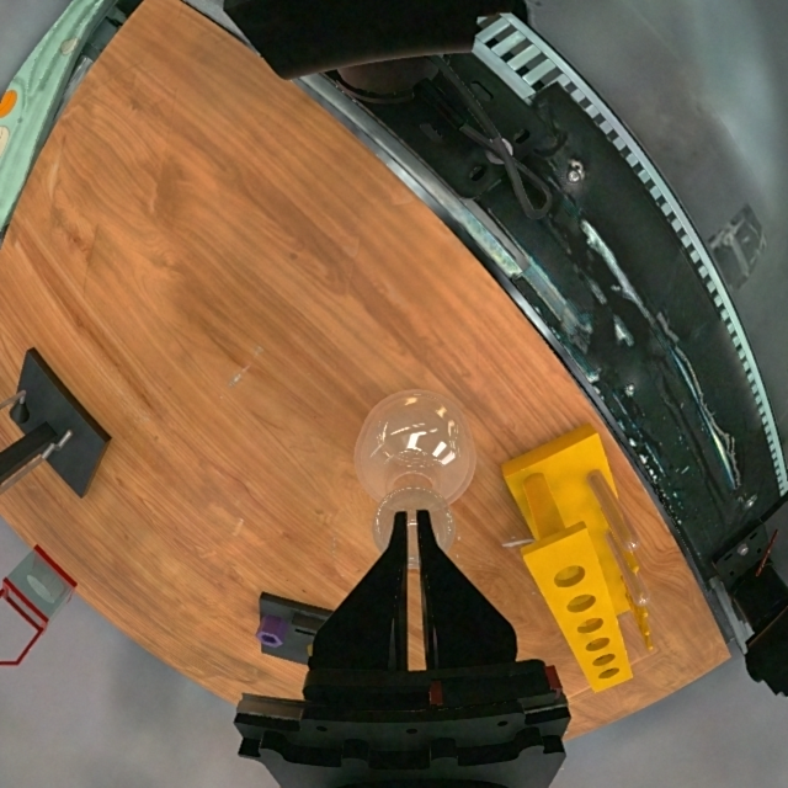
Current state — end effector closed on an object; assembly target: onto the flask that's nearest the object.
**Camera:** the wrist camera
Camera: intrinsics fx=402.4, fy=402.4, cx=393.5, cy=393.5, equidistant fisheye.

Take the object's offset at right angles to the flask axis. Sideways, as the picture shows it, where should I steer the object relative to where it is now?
Further left
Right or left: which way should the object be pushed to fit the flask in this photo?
It should be pushed to the left.
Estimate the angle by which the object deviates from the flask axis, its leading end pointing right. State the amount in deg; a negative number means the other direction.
-1.0
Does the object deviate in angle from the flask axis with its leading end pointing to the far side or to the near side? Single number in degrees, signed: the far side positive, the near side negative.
24.5
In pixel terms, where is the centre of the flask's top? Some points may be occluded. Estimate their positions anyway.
(412, 492)
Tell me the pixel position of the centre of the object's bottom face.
(413, 522)
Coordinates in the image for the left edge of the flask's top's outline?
(385, 490)
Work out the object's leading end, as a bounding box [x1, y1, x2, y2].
[373, 484, 453, 559]
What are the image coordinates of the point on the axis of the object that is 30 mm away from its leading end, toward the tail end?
(413, 542)
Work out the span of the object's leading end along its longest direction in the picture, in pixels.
80 px
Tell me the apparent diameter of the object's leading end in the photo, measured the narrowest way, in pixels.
75 px
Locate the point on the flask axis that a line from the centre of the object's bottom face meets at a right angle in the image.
(410, 523)
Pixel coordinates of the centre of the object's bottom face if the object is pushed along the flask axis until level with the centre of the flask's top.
(415, 491)
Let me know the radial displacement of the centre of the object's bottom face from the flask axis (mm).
2 mm
